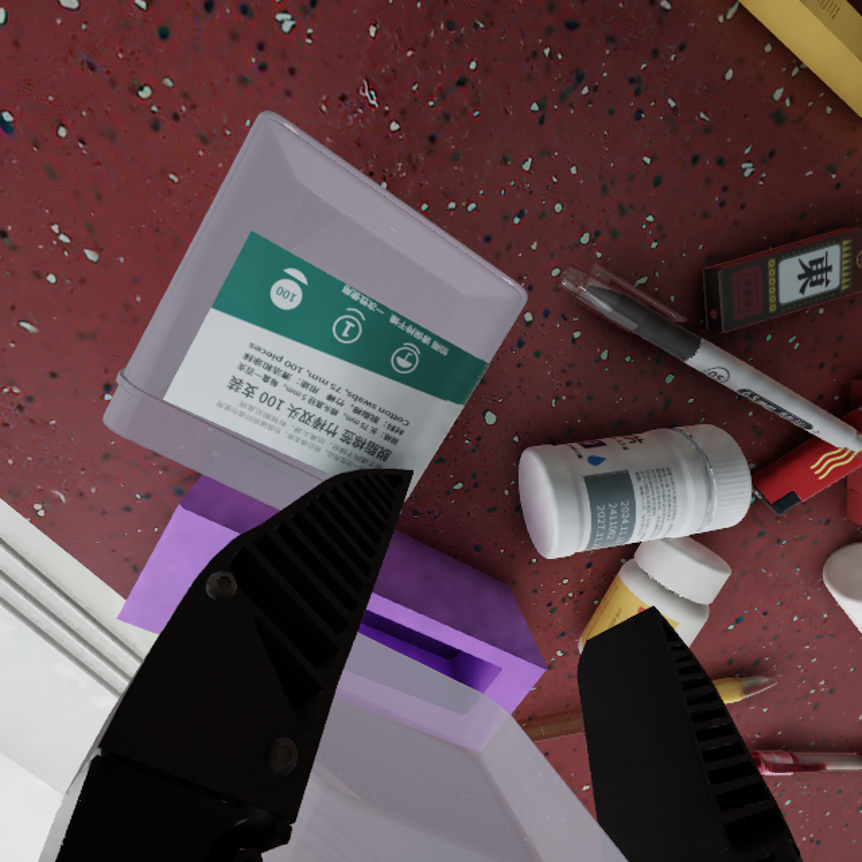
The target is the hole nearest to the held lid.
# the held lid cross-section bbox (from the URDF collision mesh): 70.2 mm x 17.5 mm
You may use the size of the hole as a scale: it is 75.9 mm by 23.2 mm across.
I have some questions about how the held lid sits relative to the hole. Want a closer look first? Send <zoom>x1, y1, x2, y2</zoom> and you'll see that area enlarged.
<zoom>190, 382, 670, 862</zoom>
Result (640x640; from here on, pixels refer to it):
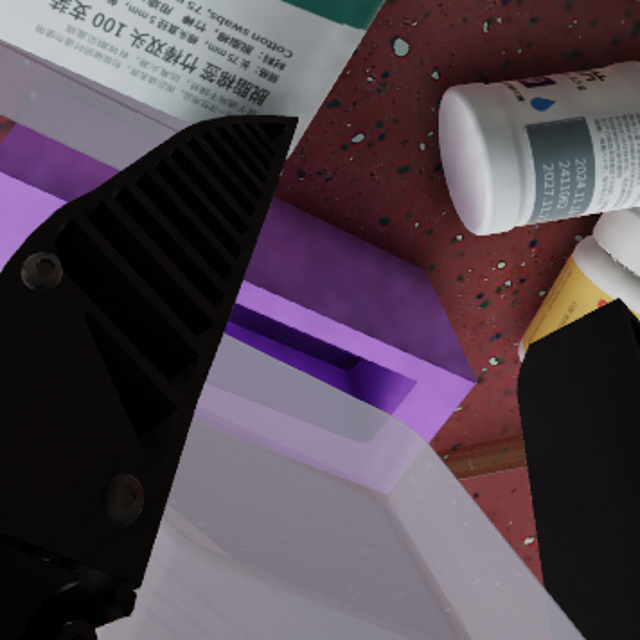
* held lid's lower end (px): (266, 400)
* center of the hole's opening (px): (266, 362)
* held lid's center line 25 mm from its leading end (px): (292, 467)
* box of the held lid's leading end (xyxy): [111, 300, 403, 493]
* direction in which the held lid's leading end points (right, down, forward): [-0.27, 0.02, 0.96]
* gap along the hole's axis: 17.4 mm
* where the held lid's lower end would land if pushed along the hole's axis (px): (262, 343)

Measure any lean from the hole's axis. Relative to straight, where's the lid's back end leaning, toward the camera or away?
It's leaning toward the camera.

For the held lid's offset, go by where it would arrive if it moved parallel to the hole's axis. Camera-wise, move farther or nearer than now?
Farther

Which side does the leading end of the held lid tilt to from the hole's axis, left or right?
left

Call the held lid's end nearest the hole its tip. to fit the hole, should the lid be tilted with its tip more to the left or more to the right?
right

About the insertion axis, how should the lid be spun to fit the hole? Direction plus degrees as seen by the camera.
CCW 2°
